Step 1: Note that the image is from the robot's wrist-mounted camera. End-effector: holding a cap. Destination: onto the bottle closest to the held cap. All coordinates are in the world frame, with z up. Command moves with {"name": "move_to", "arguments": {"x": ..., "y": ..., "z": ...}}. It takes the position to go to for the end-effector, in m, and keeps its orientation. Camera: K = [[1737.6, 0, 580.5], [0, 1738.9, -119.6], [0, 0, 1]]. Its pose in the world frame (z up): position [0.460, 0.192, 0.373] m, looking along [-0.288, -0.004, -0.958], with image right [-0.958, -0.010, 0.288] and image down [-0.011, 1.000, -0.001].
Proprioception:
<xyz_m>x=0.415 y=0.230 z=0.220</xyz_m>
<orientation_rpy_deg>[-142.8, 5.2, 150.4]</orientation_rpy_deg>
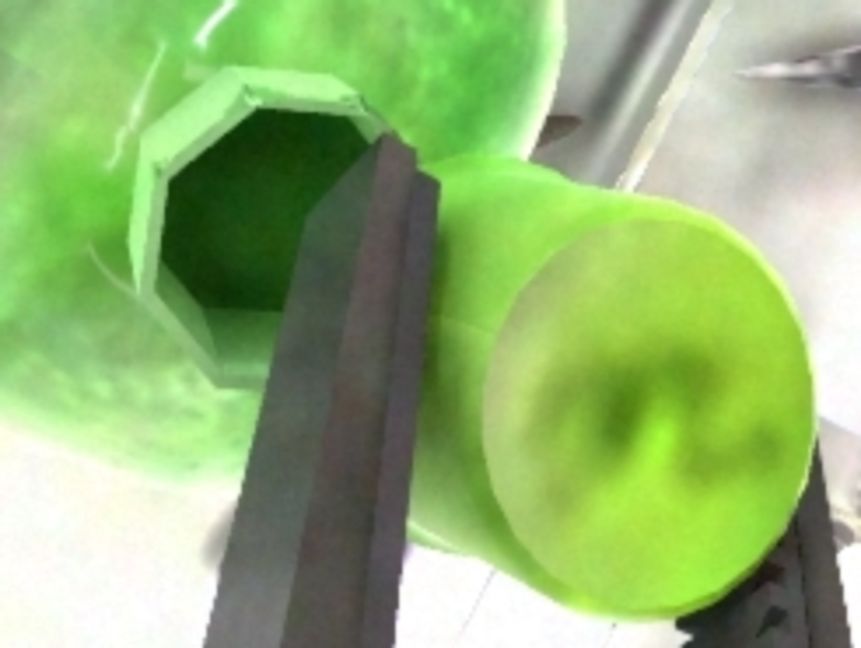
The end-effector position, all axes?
x=0.415 y=0.230 z=0.220
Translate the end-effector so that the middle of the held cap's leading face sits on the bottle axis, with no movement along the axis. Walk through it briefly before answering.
Now at x=0.415 y=0.230 z=0.220
Move by x=0.017 y=-0.010 z=0.000
x: 0.415 + 0.017 = 0.432
y: 0.230 - 0.010 = 0.220
z: 0.220 + 0.000 = 0.220
Answer: {"name": "move_to", "arguments": {"x": 0.432, "y": 0.220, "z": 0.220}}
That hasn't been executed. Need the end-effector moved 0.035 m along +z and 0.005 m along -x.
{"name": "move_to", "arguments": {"x": 0.410, "y": 0.230, "z": 0.255}}
